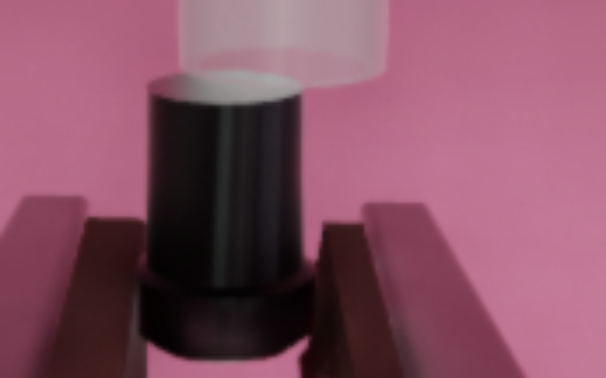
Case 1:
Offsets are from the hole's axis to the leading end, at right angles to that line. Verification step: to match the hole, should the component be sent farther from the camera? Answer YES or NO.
YES
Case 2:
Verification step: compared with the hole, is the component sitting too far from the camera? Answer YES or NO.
NO
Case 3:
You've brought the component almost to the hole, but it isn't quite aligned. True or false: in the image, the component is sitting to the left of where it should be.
True
